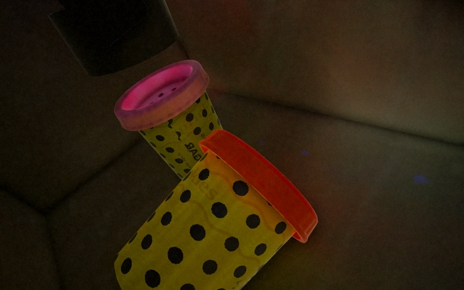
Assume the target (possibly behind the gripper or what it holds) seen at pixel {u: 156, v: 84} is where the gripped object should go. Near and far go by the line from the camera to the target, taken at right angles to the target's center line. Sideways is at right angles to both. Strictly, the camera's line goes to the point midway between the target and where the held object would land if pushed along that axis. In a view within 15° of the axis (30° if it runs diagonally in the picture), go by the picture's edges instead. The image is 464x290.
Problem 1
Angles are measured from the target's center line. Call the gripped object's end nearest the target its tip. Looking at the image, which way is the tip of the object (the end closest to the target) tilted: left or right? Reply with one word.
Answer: left
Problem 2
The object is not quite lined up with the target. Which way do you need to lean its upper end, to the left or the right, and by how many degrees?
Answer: To the left, 5°
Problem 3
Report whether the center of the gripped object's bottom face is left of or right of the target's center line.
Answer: Left
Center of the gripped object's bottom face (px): (134, 53)
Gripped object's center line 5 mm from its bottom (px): (128, 43)
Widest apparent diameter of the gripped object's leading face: 99 px
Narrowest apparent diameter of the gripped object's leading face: 21 px
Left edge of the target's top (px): (112, 110)
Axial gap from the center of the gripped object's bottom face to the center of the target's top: 18 mm
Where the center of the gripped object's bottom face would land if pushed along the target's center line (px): (154, 85)
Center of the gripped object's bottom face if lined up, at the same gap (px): (135, 52)
